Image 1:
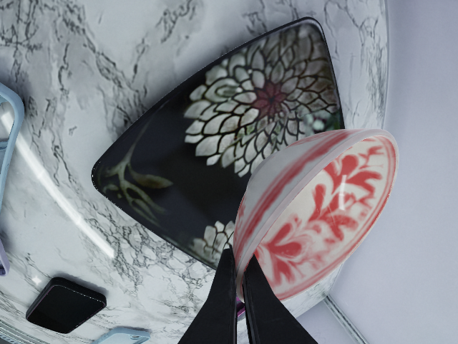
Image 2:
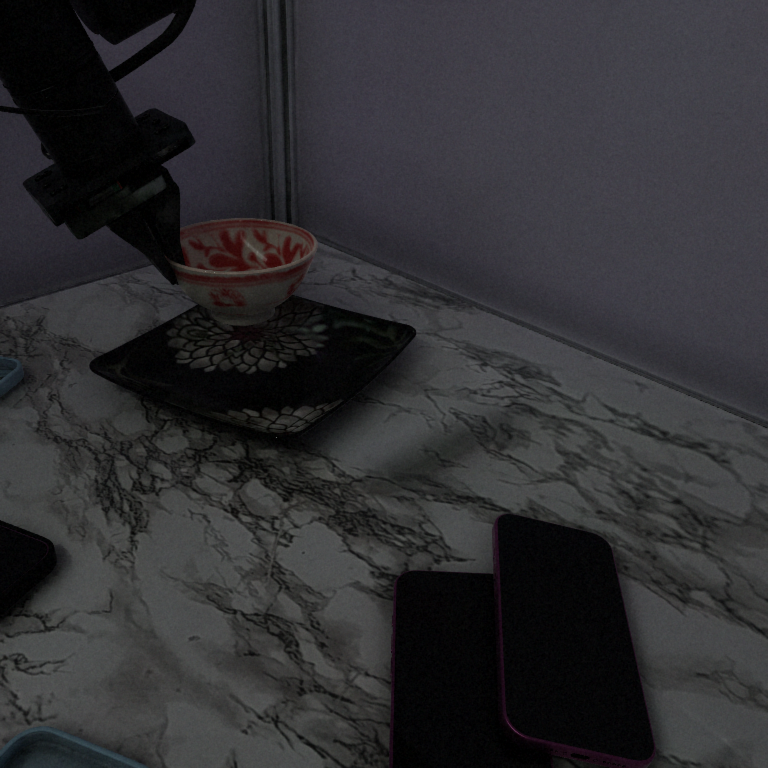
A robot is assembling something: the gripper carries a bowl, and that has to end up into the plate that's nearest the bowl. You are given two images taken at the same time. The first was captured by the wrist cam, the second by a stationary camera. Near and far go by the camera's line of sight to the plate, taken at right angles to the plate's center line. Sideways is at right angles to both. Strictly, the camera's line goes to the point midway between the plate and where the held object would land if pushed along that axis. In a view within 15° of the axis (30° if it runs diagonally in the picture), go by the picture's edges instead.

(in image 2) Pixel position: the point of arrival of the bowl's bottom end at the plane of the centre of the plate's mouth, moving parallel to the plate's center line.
(245,345)
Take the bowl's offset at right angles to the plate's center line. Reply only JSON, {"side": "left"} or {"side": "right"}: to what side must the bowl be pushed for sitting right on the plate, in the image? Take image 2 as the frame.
{"side": "right"}
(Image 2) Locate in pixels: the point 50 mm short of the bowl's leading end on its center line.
(239,251)
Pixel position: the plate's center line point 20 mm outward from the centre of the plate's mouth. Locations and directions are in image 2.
(260,327)
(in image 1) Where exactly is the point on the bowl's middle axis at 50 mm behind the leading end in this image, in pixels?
(328,228)
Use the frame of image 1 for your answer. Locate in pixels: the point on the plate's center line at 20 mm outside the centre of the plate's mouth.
(277,186)
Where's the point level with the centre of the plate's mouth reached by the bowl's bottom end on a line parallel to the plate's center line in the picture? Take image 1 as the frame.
(256,162)
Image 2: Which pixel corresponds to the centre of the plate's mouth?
(261,349)
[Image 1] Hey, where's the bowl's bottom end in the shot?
(277,182)
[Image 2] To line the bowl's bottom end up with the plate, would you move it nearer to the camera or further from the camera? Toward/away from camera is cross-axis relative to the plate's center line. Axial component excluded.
Nearer
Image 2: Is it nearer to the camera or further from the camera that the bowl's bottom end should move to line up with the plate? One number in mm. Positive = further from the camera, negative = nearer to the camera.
-8.7
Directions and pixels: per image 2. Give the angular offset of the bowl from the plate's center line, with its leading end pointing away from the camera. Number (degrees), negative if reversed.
-1
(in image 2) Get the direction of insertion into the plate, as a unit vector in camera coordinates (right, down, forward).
[-0.03, 0.86, 0.52]
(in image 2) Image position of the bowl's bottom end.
(243,312)
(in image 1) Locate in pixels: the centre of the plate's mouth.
(263,173)
